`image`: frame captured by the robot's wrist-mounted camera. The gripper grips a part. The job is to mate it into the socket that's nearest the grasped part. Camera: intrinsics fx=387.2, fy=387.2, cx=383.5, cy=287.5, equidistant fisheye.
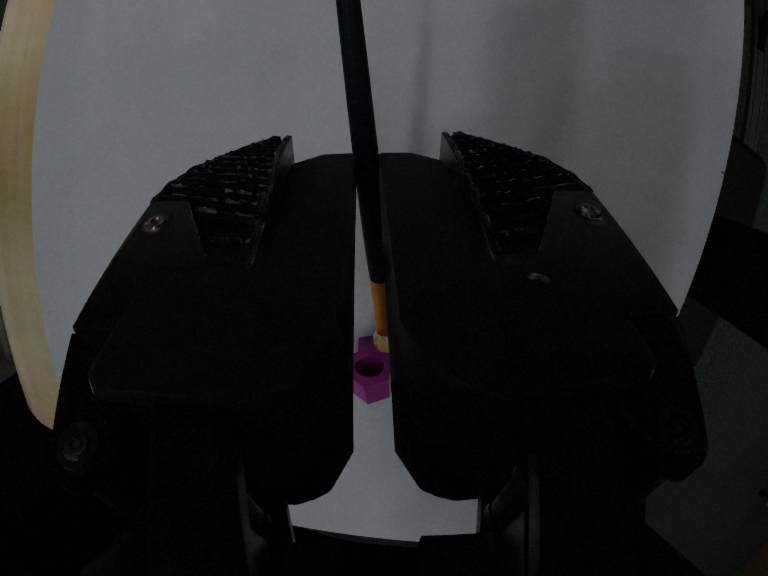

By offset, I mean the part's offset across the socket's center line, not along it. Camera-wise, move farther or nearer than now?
Nearer
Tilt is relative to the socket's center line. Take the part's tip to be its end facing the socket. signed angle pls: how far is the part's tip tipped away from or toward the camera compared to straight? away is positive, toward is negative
+4°
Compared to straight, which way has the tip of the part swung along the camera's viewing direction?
Away from the camera
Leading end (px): (387, 348)
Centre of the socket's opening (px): (369, 366)
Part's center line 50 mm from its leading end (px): (379, 278)
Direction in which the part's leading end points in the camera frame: [0.07, 0.62, 0.78]
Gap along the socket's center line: 11.3 mm
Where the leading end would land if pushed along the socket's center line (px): (388, 361)
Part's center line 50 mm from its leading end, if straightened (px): (380, 272)
